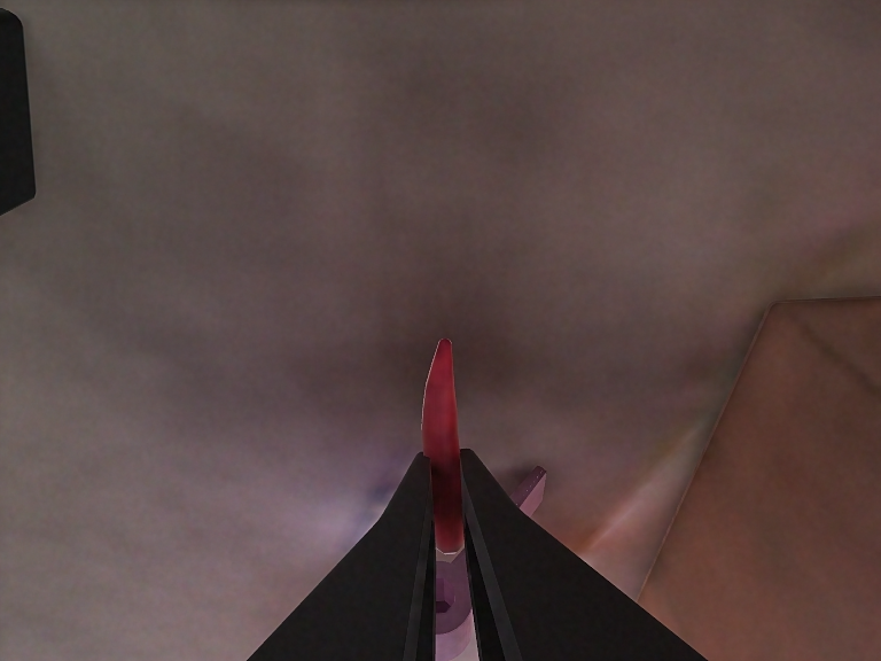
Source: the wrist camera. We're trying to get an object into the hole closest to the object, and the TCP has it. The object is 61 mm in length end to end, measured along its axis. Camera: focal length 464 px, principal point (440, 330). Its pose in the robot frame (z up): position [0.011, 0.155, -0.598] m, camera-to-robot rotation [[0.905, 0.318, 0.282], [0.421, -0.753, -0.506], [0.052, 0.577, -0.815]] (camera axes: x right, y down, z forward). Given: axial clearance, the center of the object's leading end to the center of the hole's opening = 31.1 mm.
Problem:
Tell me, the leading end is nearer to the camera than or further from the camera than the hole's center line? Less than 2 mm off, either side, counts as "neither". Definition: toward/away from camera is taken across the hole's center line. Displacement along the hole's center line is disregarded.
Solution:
nearer
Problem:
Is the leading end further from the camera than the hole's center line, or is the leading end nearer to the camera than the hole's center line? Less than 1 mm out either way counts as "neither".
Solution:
nearer
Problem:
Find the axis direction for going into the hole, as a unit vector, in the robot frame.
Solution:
[0.45, -0.89, 0.00]
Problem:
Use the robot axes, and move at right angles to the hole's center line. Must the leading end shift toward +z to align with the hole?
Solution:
no
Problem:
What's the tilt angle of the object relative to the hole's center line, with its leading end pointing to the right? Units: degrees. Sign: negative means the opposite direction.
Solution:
1
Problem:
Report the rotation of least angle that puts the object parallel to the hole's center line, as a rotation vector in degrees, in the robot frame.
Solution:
[10, 5, -1]
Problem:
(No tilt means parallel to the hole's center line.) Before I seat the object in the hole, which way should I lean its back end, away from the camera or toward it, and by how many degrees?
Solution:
Toward the camera, by 12 degrees.
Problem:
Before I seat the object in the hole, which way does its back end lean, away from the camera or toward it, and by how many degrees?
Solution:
Away from the camera, by 12 degrees.
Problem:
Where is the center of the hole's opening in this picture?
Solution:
(437, 595)
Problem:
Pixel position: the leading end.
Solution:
(449, 548)
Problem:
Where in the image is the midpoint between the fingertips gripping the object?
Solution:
(445, 469)
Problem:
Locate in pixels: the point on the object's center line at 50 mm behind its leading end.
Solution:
(439, 383)
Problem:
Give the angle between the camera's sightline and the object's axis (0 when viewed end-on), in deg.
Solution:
41°
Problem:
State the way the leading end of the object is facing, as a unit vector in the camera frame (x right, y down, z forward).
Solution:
[0.05, 0.91, 0.40]
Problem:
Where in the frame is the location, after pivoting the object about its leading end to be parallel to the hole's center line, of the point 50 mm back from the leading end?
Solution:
(444, 412)
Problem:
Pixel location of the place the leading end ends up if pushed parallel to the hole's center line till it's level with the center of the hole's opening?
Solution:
(451, 605)
